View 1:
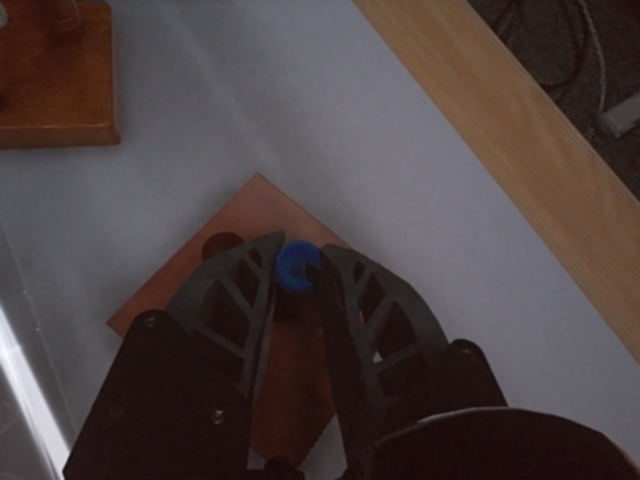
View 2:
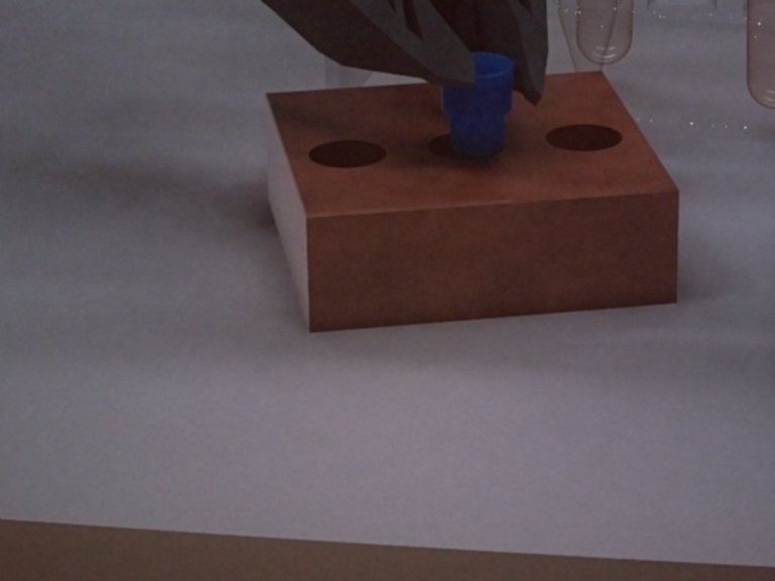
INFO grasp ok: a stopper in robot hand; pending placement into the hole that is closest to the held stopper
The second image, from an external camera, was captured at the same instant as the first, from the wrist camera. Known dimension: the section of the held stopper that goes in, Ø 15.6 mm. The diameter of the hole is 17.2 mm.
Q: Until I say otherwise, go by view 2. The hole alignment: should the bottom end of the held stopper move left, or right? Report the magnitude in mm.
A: Left, 2 mm

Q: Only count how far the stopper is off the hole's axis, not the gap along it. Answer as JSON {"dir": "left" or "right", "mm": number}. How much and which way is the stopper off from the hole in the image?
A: {"dir": "right", "mm": 2}

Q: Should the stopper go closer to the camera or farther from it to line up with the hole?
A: Farther

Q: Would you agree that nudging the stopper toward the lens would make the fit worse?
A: Yes
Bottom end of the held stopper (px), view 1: (293, 278)
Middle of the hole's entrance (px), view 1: (280, 298)
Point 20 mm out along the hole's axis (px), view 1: (286, 286)
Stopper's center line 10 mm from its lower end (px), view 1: (296, 271)
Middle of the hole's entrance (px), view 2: (466, 145)
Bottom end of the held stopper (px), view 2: (477, 148)
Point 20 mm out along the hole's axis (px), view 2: (465, 60)
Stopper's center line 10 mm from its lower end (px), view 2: (477, 106)
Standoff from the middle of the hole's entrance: 2 mm
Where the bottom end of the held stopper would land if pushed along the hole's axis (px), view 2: (477, 158)
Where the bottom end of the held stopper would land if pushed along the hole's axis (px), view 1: (292, 280)
